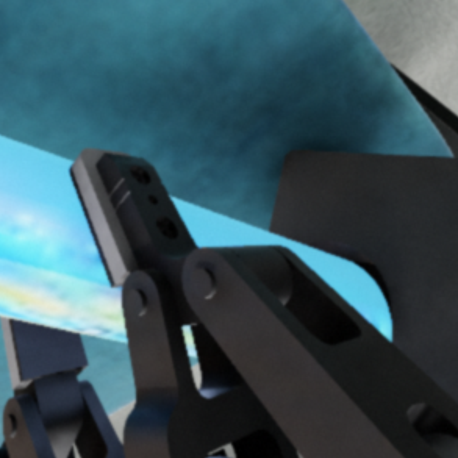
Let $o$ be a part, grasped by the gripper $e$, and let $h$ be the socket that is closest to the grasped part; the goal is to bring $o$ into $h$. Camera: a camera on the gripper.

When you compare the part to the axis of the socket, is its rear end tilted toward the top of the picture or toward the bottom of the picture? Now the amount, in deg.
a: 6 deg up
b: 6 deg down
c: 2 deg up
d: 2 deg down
b
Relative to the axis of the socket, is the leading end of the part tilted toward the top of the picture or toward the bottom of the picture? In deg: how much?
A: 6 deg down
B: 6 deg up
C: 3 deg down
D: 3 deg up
B
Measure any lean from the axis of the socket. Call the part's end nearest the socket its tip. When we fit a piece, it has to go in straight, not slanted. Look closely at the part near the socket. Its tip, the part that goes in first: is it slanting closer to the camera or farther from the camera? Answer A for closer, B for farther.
A
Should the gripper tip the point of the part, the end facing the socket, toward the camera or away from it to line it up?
Away from it
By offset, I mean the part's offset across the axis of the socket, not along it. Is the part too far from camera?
No
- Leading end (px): [335, 318]
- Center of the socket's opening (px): [329, 298]
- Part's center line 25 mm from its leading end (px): [291, 305]
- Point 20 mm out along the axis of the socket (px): [305, 286]
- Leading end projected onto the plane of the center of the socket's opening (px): [340, 320]
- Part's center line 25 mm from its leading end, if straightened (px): [303, 303]
